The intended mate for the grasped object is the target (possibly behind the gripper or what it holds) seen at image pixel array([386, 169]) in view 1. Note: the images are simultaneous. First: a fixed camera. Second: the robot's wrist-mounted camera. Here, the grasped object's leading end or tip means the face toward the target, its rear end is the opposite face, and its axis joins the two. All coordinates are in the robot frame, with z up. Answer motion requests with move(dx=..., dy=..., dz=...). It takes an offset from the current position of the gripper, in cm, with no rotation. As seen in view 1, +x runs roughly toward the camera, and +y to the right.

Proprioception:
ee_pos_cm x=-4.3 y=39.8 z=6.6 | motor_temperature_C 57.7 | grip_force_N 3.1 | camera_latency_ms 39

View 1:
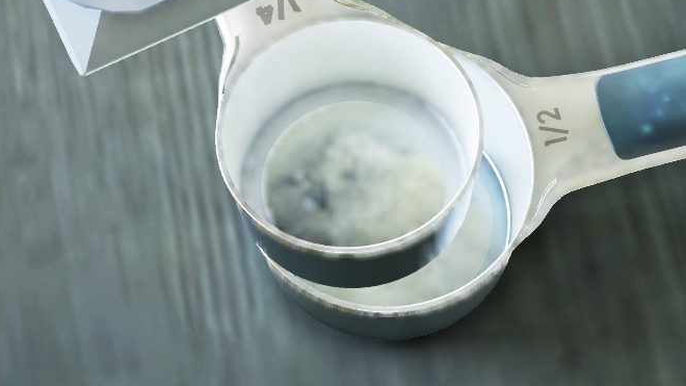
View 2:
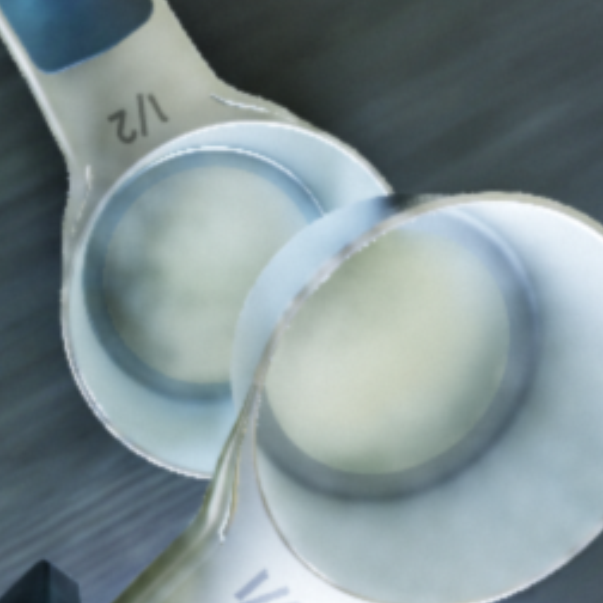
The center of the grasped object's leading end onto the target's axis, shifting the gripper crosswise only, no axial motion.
move(dx=-1.4, dy=0.8, dz=0.0)
